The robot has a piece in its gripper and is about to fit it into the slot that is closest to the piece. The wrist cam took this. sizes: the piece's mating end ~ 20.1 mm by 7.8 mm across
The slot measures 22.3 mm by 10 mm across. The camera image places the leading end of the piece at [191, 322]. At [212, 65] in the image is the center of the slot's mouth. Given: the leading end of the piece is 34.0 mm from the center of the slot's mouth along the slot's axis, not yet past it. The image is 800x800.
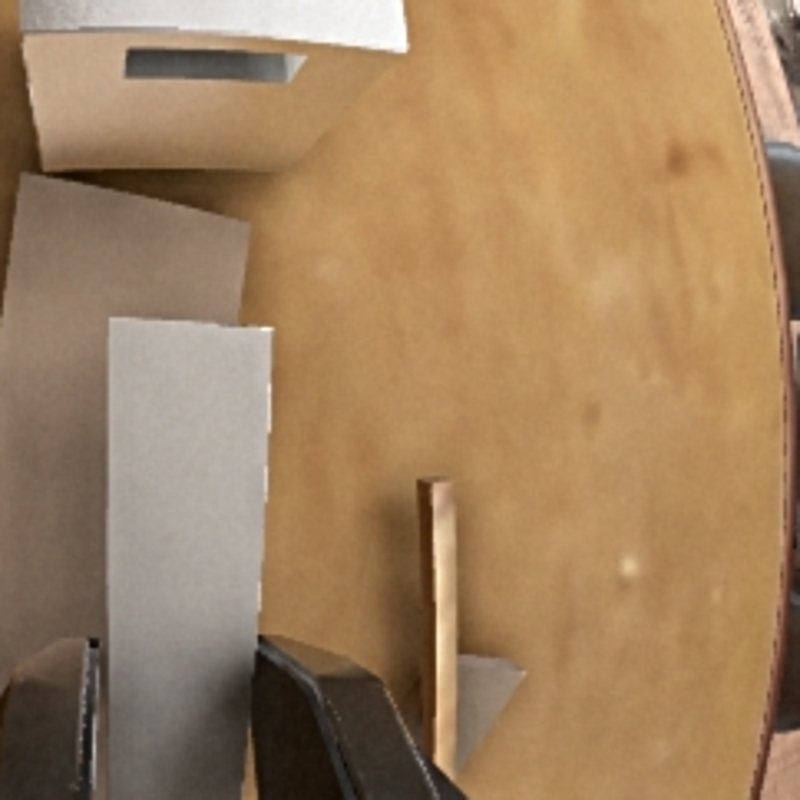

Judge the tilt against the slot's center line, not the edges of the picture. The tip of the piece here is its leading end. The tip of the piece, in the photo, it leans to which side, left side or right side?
right
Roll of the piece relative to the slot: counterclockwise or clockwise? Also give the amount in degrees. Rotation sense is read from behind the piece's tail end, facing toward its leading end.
11 deg counterclockwise
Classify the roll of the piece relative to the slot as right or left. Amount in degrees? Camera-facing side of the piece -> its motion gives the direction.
11 deg left
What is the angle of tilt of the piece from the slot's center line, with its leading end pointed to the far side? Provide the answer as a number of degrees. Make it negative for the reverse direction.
-1
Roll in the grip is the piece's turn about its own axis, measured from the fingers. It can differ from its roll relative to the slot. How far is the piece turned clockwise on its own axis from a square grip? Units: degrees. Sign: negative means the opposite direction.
-8
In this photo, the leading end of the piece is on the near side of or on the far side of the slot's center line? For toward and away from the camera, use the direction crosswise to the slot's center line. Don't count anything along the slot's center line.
far side
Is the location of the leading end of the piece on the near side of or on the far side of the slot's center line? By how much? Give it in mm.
2.6 mm to the far side
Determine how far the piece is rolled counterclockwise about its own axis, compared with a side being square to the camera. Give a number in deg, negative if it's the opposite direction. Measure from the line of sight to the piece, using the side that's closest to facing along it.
3
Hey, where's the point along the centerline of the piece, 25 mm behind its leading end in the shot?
[185, 517]
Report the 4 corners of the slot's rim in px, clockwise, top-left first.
[127, 47], [308, 55], [288, 84], [122, 78]
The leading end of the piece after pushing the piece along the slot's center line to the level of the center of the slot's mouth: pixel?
[180, 73]
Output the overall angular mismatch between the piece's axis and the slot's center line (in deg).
3
